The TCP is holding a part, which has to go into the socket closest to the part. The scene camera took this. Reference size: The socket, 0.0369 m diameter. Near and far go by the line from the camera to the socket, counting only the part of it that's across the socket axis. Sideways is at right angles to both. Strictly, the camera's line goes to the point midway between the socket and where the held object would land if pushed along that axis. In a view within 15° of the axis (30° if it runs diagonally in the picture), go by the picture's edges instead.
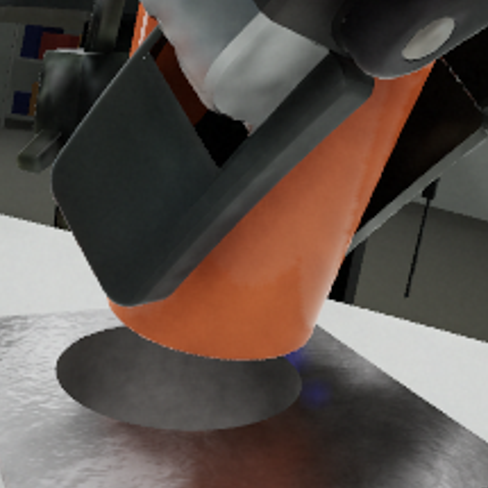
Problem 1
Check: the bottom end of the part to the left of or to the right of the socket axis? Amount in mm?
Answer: right, 3.6 mm
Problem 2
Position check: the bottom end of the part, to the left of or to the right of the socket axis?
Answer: right
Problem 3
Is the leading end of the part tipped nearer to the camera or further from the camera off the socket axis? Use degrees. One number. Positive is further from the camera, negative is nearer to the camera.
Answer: 4
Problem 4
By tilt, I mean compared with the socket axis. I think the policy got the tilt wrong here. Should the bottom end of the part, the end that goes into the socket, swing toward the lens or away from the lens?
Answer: toward
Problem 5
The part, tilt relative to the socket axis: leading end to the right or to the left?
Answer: left
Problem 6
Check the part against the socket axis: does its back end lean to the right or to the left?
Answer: right
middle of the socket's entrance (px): (179, 369)
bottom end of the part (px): (209, 311)
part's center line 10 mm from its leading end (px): (224, 245)
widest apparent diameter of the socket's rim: 246 px
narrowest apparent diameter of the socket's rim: 106 px
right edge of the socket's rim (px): (300, 379)
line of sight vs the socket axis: 66°
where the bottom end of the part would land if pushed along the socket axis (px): (203, 370)
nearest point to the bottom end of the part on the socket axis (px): (184, 309)
